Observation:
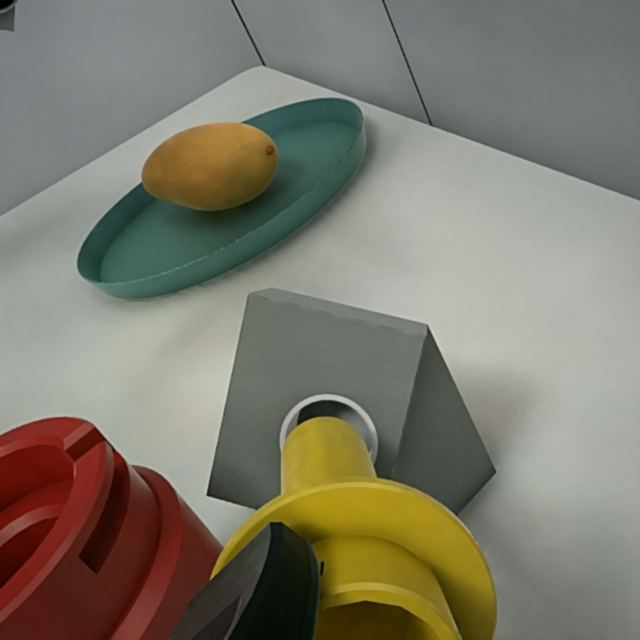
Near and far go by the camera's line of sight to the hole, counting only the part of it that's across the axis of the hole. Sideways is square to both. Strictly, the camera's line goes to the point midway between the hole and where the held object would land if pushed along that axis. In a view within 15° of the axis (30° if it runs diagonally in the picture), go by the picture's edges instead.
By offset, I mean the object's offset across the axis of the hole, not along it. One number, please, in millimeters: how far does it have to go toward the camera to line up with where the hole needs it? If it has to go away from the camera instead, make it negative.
+0.7 mm

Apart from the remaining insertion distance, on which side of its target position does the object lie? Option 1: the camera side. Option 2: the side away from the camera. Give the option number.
2

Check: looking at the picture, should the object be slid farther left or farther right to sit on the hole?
Farther left

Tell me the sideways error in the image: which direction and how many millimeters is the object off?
Right, 0.7 mm

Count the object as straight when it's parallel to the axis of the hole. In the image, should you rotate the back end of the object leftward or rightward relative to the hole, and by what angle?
Leftward, 13°
